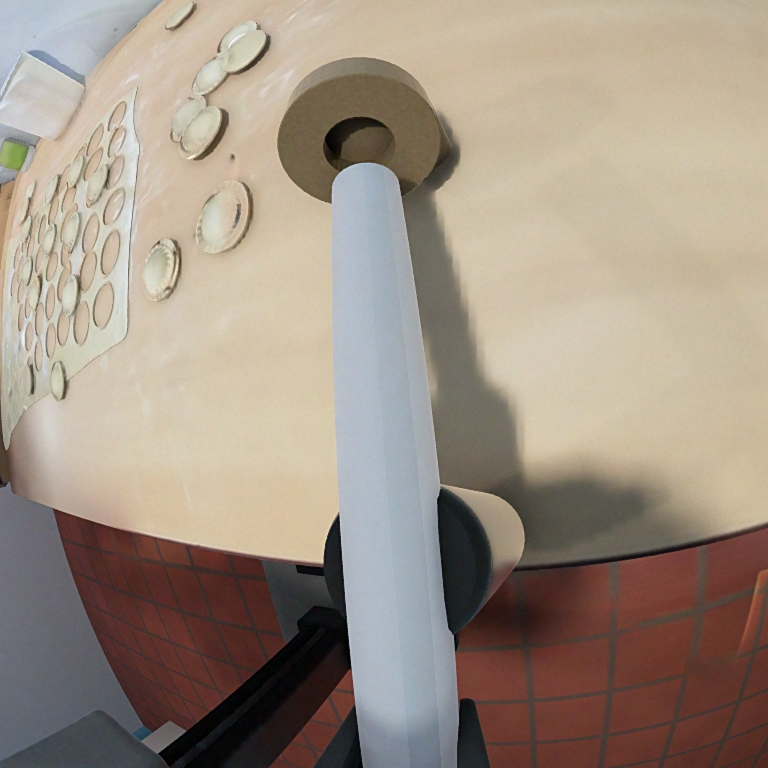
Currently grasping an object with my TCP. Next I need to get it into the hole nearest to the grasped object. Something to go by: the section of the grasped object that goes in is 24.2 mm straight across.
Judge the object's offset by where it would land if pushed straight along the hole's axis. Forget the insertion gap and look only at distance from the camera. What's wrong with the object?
Too far from the camera.

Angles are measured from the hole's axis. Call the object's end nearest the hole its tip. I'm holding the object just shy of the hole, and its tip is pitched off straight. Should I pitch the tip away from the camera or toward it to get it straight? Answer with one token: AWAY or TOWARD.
AWAY

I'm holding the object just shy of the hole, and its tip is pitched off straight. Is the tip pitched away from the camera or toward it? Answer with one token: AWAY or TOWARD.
TOWARD

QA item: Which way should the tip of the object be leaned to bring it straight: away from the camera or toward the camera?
The tip should be leaned 3.4° away from the camera.

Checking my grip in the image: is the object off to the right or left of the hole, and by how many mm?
Right, 2 mm

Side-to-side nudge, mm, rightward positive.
-2 mm
